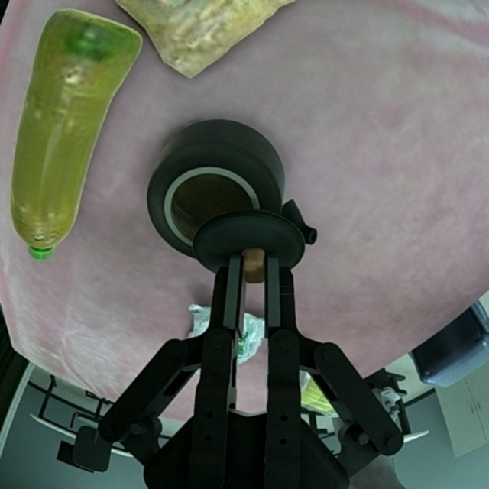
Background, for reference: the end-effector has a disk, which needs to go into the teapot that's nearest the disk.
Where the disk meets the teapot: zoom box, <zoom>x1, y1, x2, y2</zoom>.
<zoom>120, 10, 420, 310</zoom>
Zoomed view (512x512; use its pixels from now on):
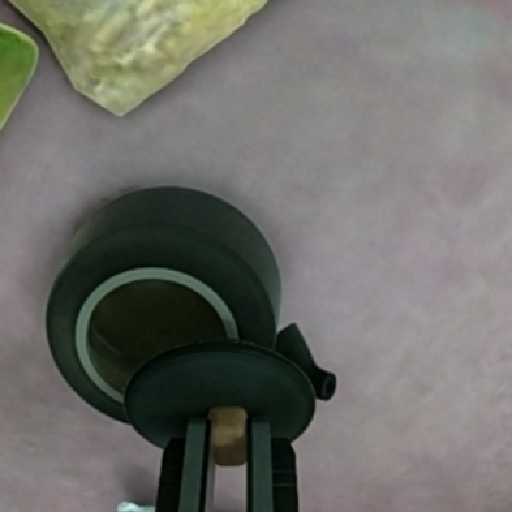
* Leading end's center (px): [219, 382]
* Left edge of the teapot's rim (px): [84, 338]
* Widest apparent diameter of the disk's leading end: 128 px
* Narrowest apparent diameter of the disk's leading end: 82 px
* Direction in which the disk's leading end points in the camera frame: [0.02, -0.80, 0.61]
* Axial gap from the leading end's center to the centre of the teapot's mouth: 12.7 mm
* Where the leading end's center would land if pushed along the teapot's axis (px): [220, 362]
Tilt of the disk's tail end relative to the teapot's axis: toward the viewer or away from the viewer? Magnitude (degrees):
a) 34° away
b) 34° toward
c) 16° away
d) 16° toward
c
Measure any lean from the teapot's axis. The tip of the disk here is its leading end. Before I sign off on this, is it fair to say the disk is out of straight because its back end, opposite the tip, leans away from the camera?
Yes
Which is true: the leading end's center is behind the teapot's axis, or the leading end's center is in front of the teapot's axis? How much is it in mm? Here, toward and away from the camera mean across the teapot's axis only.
2.8 mm behind
